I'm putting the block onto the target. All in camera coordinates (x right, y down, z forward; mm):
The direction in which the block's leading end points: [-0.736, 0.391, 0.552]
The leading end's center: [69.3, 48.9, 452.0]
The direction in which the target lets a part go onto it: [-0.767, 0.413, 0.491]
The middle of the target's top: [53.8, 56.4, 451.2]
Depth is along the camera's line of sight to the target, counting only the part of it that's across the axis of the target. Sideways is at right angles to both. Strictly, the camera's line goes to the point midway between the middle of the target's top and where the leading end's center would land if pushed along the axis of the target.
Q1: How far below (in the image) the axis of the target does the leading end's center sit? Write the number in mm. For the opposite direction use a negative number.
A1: -1.0
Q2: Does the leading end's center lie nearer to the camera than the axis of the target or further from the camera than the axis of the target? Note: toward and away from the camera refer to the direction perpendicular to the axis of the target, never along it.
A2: Further
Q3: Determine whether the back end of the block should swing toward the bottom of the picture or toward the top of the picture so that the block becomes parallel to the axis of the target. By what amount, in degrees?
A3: Up, 1.0 degrees
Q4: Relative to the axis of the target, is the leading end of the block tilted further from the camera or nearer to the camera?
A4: Further
